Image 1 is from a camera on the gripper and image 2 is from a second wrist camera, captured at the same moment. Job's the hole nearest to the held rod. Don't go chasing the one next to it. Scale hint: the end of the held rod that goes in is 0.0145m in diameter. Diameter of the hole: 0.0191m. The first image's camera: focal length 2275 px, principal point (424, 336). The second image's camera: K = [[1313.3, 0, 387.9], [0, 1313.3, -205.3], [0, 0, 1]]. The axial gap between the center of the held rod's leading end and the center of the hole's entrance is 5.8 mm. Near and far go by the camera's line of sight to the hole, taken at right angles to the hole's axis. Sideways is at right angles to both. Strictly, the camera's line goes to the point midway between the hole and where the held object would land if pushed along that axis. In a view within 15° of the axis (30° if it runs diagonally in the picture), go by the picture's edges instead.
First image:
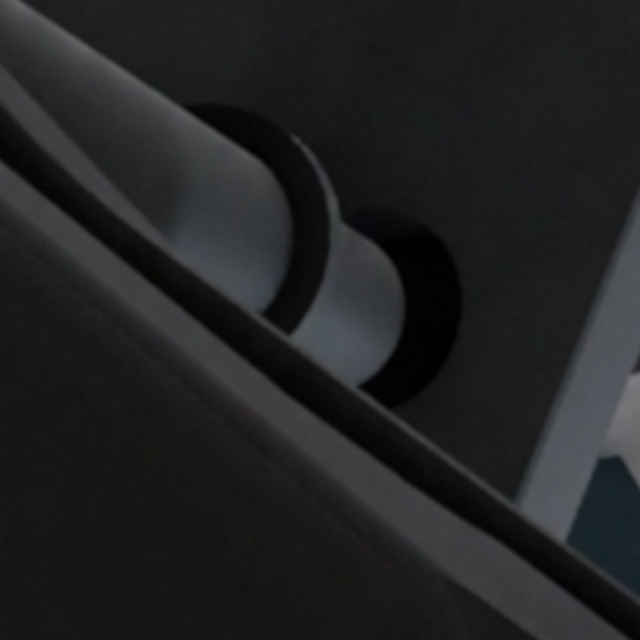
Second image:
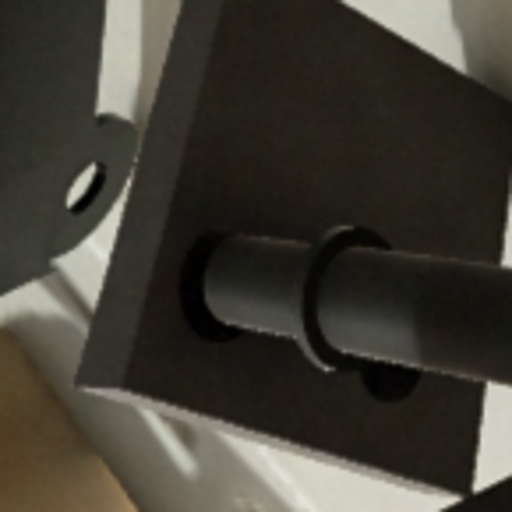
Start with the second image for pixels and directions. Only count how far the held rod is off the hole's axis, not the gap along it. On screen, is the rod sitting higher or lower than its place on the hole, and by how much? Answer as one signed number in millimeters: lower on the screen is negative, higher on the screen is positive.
+0.8 mm
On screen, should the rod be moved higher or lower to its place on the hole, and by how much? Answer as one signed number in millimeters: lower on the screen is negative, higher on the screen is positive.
-0.8 mm
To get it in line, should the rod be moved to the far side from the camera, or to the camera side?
To the far side from the camera, 1.4 mm.
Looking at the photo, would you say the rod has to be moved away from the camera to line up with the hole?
Yes
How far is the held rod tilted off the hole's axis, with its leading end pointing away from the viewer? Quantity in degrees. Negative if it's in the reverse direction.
2
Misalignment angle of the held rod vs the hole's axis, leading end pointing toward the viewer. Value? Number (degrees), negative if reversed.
-2
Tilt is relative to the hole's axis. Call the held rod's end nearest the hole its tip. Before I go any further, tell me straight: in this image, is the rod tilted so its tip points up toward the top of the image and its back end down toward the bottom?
Yes
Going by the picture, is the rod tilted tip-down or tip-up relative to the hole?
tip-up
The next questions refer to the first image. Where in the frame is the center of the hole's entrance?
(362, 311)
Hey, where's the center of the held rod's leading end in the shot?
(324, 311)
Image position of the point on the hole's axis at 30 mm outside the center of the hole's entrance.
(202, 227)
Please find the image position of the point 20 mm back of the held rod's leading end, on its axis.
(241, 267)
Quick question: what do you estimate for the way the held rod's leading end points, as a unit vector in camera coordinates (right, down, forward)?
[0.29, 0.16, 0.94]
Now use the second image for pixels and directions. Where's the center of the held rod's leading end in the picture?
(237, 278)
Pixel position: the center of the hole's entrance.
(222, 284)
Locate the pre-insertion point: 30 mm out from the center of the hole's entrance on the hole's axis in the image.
(341, 281)
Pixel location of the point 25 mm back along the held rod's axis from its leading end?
(334, 295)
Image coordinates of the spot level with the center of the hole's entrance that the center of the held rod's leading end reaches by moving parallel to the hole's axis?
(216, 279)
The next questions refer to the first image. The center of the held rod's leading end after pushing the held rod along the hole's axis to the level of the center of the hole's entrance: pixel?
(353, 325)
